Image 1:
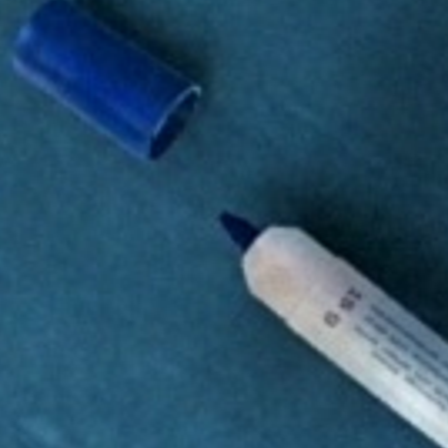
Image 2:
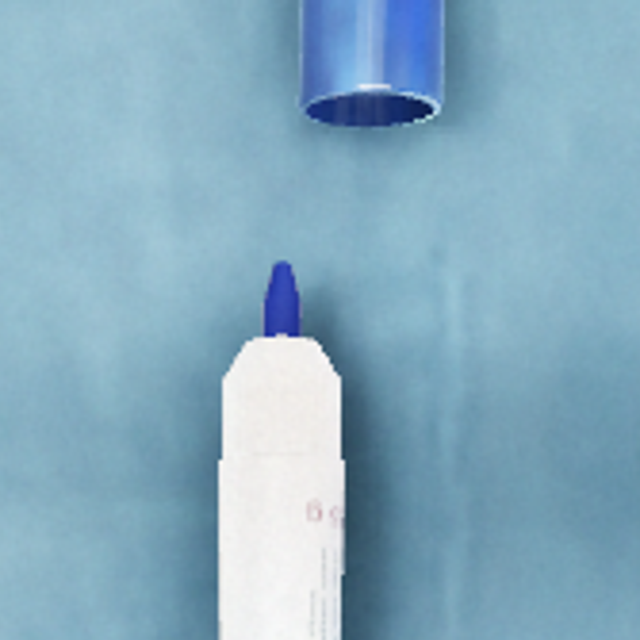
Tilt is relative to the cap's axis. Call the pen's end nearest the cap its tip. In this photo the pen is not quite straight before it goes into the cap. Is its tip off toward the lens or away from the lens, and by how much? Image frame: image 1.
Away from the lens, 5°
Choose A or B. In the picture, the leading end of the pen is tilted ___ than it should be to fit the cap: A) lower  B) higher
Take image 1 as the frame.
B
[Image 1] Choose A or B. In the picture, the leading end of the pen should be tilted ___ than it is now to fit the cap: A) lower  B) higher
A
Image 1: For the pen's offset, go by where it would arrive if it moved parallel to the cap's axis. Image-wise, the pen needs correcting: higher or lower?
Higher
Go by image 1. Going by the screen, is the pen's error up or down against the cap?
The error is down on the screen.
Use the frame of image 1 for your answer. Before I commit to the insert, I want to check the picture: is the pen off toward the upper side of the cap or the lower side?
It's off toward the lower side in the picture.
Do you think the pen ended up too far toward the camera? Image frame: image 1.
No
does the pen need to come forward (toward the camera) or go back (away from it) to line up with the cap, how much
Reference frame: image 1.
forward, 5.0 mm
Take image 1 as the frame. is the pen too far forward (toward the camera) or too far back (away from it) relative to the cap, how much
too far back, 5.0 mm
